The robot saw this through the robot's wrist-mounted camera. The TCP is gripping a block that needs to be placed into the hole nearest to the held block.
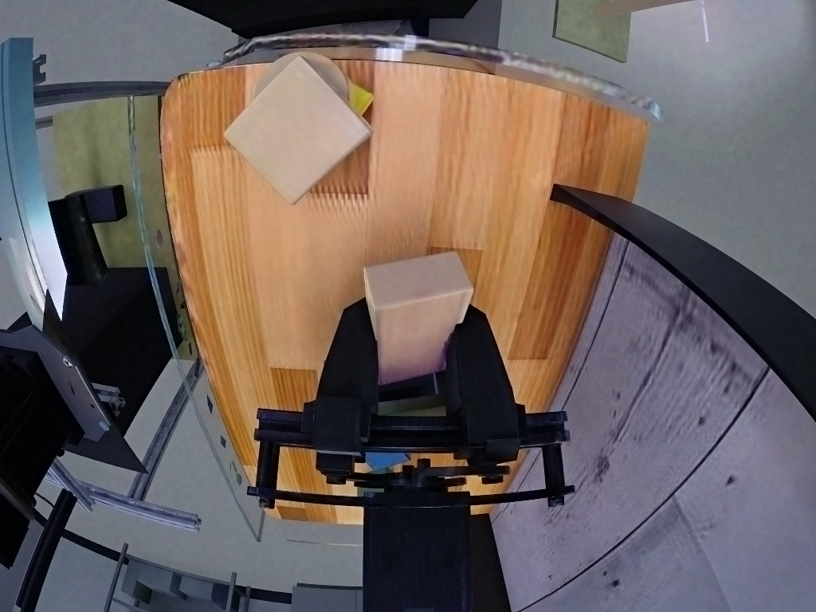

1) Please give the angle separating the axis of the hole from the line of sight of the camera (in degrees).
21 degrees
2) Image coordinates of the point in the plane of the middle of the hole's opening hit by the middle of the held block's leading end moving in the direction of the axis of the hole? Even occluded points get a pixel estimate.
(409, 368)
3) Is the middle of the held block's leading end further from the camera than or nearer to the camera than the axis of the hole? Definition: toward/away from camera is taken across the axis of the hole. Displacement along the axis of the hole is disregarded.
further
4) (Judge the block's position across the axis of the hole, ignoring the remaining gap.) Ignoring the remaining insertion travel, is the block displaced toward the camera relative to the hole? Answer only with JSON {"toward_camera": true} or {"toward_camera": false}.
{"toward_camera": false}
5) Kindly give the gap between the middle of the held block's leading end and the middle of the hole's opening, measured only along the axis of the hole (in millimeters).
7 mm
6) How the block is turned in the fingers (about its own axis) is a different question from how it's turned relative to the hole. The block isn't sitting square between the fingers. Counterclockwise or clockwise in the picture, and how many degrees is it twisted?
Counterclockwise, 15°
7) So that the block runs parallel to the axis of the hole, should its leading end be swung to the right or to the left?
right
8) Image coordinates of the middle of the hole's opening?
(401, 380)
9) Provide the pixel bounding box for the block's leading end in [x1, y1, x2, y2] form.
[370, 339, 445, 386]
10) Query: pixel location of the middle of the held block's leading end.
(407, 362)
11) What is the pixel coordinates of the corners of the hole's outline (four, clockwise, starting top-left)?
(365, 368), (432, 358), (438, 393), (368, 403)
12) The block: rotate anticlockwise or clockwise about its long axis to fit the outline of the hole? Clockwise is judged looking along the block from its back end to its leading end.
clockwise
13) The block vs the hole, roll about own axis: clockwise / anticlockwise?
anticlockwise
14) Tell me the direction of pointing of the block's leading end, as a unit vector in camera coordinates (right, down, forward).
[-0.05, 0.54, 0.84]
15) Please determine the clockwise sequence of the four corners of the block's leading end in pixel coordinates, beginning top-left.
(370, 354), (434, 339), (445, 371), (379, 386)
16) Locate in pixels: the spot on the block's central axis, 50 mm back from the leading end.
(415, 297)
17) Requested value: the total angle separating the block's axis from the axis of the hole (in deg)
8 degrees
